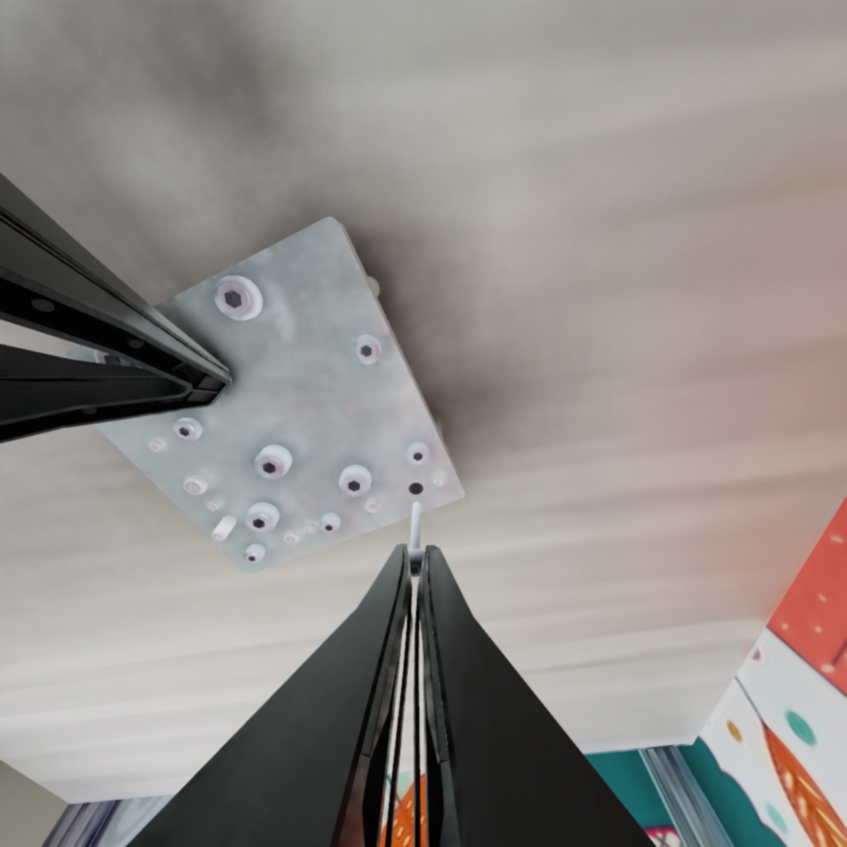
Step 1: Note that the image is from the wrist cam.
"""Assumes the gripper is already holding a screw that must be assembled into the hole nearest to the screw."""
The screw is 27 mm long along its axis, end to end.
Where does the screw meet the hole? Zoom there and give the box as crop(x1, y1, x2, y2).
crop(340, 430, 510, 600)
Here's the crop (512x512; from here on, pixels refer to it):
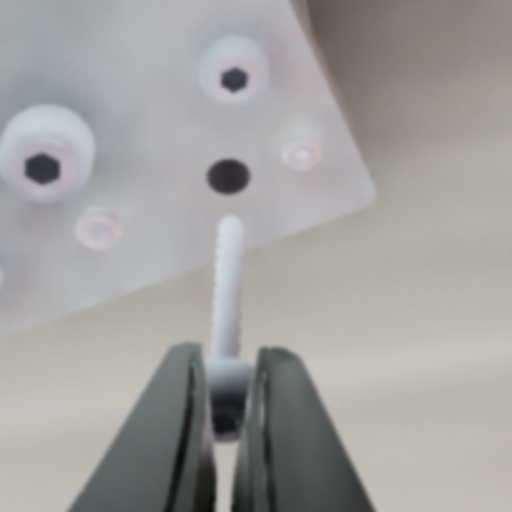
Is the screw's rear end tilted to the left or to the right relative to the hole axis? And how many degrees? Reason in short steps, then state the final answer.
Leading end at x=231, y=223
20 mm back along its center line: x=225, y=360
If it were straight, that would be at x=235, y=349
The difference has a component of 11.1 px to the left
At about 9.43 px/mm, that's 11.1 / 9.43 = 1.2 mm
Its rear end leans asin(1.2 / 20) = 3° that way, so its leading end points to the right
Answer: 3° left
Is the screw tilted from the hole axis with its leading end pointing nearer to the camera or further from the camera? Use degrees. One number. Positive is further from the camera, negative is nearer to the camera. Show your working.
Leading end at x=231, y=223
20 mm back along its center line: x=225, y=360
If it were straight, that would be at x=235, y=349
The difference has a component of 11.2 px further from the camera
At about 6.93 px/mm, that's 11.2 / 6.93 = 1.6 mm
Its rear end leans asin(1.6 / 20) = 5° that way, so its leading end points nearer to the camera
Answer: -5
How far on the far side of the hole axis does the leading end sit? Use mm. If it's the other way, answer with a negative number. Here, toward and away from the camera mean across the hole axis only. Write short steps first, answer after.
Leading end at x=231, y=223, hole at x=228, y=176
Gap along the axis ≈ 15.2 mm
Pushed straight in, it lands at x=228, y=151
Its miss has a component of 25.2 px nearer to the camera
Scale that way ≈ 5.85 px/mm
Offset = 25.2 / 5.85 = 4.3 mm
Answer: -4.3
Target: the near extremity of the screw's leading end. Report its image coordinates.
x=231, y=214
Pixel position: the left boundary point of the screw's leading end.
x=218, y=223
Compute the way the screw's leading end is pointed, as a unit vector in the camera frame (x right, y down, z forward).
[0.01, -0.50, 0.87]
